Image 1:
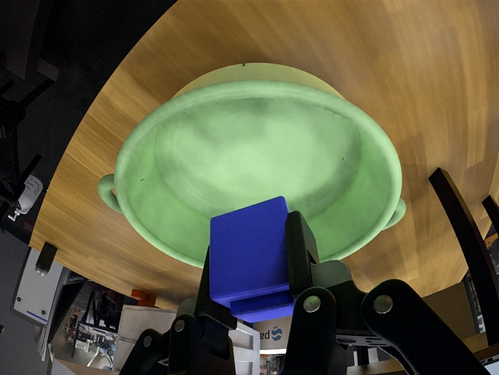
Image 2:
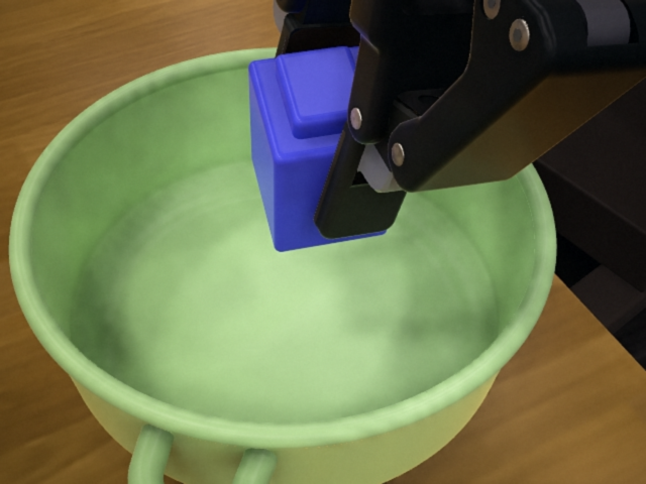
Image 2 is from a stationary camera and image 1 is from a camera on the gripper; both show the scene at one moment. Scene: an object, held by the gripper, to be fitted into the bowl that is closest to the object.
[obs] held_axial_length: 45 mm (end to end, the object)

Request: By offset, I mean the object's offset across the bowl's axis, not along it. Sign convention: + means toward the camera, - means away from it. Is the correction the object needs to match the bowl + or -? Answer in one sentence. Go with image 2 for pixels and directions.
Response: The correction is -.
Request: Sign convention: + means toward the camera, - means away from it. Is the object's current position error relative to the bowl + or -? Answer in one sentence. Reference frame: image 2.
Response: The error is +.
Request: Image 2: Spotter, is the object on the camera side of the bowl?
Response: Yes
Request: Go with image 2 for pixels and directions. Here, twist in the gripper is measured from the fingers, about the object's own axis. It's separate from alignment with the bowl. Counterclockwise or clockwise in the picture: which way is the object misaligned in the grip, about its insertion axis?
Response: clockwise
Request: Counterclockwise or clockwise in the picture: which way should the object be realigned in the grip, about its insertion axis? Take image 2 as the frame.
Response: counterclockwise
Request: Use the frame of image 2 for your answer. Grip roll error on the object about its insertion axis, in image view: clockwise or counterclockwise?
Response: clockwise
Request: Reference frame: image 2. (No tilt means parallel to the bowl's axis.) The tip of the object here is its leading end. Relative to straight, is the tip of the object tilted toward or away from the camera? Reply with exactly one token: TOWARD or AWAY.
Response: AWAY
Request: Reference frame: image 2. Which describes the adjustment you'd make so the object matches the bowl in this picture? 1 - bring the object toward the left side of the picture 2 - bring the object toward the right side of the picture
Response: 1
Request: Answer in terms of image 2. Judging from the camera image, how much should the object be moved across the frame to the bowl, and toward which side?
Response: 9.4 mm toward the left
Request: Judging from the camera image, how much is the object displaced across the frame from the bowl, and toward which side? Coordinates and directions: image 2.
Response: 9.4 mm toward the right
